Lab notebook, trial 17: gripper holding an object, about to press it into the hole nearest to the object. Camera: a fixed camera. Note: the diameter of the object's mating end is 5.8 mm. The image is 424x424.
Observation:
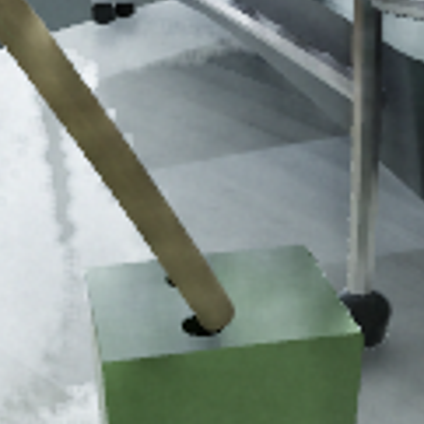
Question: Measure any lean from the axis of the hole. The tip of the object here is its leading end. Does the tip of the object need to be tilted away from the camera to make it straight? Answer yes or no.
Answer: no
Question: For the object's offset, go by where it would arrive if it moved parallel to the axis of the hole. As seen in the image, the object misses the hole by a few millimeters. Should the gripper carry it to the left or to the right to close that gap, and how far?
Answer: To the left, 2.8 mm
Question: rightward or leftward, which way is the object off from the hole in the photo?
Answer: rightward
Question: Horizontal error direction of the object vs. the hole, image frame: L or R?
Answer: R
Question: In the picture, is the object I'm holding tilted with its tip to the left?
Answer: No
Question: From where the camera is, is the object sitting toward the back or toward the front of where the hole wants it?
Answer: front
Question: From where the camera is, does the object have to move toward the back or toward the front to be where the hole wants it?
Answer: back
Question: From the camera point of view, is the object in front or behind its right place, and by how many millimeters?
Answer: In front, 2.2 mm
